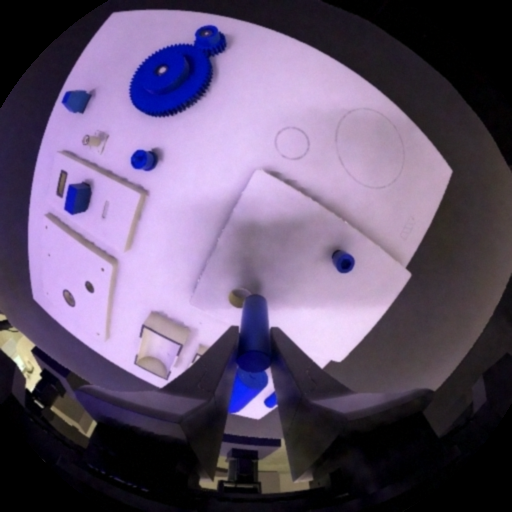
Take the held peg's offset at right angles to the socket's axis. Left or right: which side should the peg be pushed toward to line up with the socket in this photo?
left

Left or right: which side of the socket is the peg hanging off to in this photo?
right

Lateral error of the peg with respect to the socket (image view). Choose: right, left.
Right

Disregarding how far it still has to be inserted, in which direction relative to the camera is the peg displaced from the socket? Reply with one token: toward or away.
toward

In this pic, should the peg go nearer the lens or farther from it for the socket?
Farther
